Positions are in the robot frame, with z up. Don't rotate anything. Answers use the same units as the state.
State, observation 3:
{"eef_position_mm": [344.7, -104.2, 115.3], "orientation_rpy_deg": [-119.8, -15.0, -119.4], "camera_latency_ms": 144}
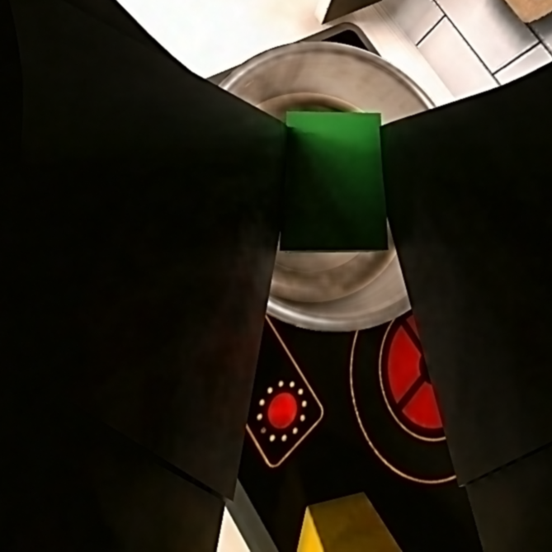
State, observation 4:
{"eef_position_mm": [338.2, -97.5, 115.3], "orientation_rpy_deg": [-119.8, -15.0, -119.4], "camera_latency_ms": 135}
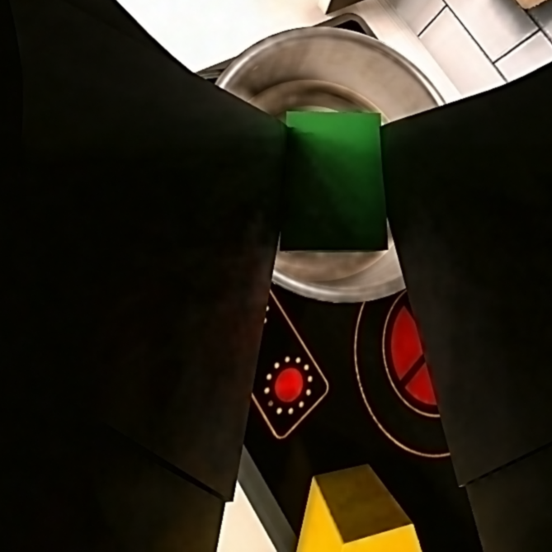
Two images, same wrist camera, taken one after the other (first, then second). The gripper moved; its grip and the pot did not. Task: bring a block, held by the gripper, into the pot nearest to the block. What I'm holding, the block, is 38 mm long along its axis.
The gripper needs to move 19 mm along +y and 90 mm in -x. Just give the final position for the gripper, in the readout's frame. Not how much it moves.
[248.2, -78.5, 115.3]
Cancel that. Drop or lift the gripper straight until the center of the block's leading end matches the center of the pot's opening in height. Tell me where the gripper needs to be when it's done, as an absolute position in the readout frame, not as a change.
[338.2, -97.5, 105.2]
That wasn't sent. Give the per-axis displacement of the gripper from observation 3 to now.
[-6.5, 6.7, 0.0]
